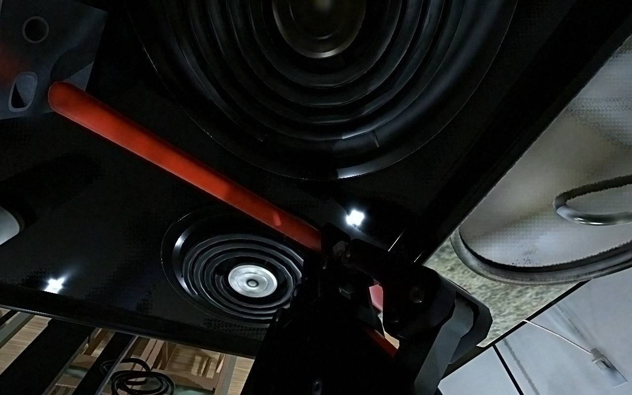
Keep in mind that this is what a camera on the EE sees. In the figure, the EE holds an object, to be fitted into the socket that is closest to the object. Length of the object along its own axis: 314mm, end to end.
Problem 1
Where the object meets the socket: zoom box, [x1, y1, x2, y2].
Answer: [0, 0, 220, 220]
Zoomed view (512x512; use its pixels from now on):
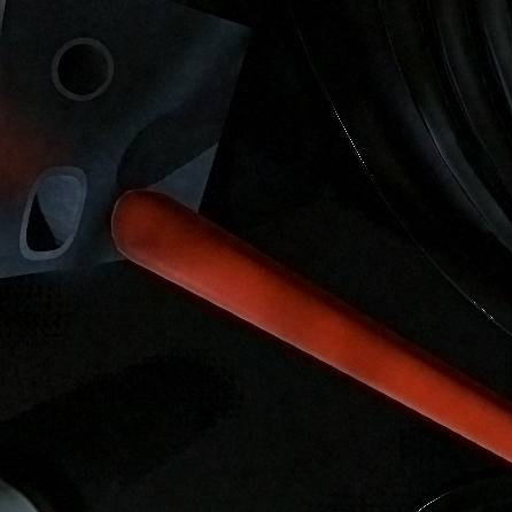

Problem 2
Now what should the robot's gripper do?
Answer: Shift the object 7.2 mm down in the image and 2.9 mm closer to the camera. Then guide it straight in.
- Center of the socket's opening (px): (54, 214)
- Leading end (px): (121, 212)
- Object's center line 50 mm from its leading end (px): (350, 341)
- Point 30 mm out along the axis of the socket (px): (210, 297)
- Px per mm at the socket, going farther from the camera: 4.2
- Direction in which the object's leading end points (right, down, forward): [-0.82, -0.51, -0.28]
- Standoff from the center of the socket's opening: 6.7 mm
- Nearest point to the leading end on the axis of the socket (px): (90, 233)
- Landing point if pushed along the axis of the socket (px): (86, 192)
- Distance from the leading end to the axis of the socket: 7.7 mm
